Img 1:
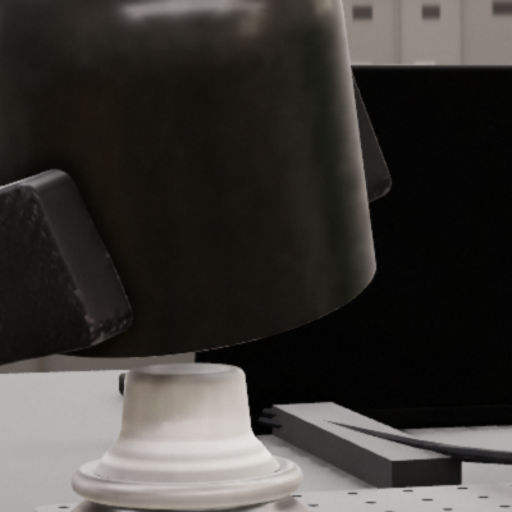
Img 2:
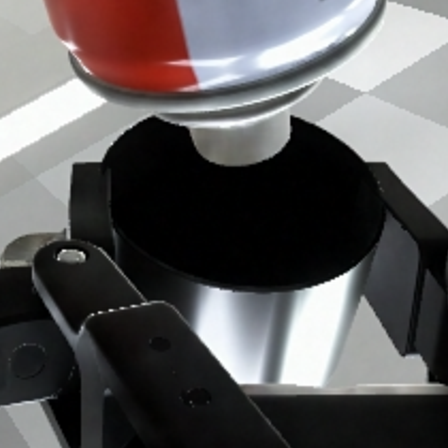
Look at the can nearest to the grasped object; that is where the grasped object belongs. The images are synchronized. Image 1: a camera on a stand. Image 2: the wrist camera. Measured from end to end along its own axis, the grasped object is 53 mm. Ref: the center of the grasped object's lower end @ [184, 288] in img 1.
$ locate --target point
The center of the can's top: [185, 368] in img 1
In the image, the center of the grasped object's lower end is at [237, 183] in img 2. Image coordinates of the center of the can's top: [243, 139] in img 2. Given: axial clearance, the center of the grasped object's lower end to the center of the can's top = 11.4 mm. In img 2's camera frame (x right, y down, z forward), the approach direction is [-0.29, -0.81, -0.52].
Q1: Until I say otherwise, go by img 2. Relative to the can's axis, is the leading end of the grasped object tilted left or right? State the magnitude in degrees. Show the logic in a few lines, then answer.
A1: Leading end at [237, 183]
30 mm back along its center line: [221, 291]
If it were straight, that would be at [260, 295]
The difference has a component of 37.7 px left
At about 4.88 px/mm, that's 37.7 / 4.88 = 7.7 mm
Its tail end leans asin(7.7 / 30) = 15° that way, so its leading end points right
Answer: Right, 15°

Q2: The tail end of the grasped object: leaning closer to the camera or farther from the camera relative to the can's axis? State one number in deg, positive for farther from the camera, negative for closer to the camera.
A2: +3

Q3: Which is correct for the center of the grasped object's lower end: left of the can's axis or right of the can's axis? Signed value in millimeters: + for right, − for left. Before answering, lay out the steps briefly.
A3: Leading end at [237, 183], can at [243, 139]
Gap along the axis ≈ 11.4 mm
Pushed straight on, it lands at [227, 135]
Its miss has a component of 14.6 px left
Scale that way ≈ 5.72 px/mm
Offset = 14.6 / 5.72 = 2.6 mm
Answer: -2.6

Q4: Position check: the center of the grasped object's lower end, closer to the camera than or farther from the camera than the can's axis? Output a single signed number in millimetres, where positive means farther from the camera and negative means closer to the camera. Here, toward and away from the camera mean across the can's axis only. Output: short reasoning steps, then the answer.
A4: Img 2: leading end at [237, 183], can at [243, 139]
Img 1: leading end at [184, 288], can at [185, 368]
Let g be the gap along the axis, d the offset away from img 2's camera, and s the offset to the right in img 2
s ≈ -2.5 mm
In img 2 it looks 8.0 mm out along the axis: 0.81 g - 0.58 d - 0.01 s = 8.0
In img 1 it looks 0.1 mm across the axis (right is positive): 0.77 d + 0.63 s = 0.1
Solving: g = 11.4 mm, d = 2.2 mm
Answer: +2.2
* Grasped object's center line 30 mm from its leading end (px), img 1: [153, 74]
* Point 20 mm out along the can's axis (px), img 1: [182, 224]
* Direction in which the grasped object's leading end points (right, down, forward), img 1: [0.13, 0.92, 0.36]
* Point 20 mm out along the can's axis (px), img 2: [259, 223]
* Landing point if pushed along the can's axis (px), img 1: [186, 371]

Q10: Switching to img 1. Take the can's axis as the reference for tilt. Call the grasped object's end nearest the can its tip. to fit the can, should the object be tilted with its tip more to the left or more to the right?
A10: left
